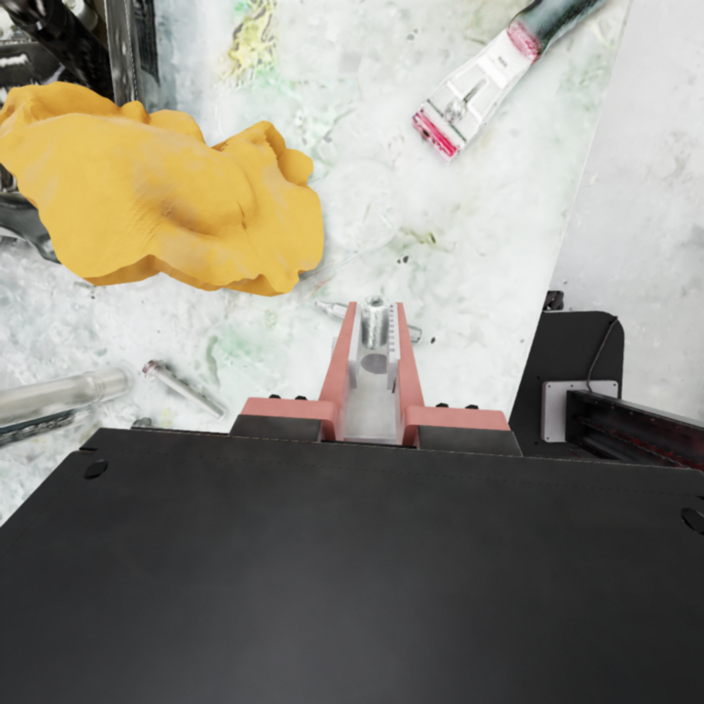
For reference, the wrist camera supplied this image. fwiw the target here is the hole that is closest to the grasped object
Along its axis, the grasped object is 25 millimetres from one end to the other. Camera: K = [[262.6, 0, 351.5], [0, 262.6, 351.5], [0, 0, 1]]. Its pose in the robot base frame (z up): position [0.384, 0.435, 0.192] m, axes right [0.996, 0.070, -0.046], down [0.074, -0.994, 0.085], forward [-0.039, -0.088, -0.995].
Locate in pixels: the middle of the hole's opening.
x=377, y=363
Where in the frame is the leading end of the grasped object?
x=374, y=342
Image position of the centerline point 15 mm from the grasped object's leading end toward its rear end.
x=375, y=319
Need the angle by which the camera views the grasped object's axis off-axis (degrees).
48°
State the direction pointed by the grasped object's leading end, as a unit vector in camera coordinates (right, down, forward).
[0.04, 0.71, 0.70]
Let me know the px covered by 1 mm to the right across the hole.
1.8
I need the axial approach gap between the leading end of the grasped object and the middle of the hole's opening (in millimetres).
12.1 mm
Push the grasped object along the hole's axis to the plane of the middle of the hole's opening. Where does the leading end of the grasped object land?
x=372, y=360
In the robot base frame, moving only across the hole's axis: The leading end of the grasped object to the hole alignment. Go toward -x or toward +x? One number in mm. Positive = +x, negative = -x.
3.1
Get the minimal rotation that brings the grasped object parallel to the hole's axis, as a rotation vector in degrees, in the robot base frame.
[-7, 3, -5]
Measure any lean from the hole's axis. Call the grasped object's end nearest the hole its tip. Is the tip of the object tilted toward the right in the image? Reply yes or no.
yes
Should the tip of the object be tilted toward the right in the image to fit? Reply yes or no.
no
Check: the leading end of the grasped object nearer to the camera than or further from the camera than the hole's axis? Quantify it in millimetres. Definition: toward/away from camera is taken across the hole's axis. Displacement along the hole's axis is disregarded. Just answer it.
Further, 2.4 mm
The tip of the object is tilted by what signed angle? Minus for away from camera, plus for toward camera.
-8°
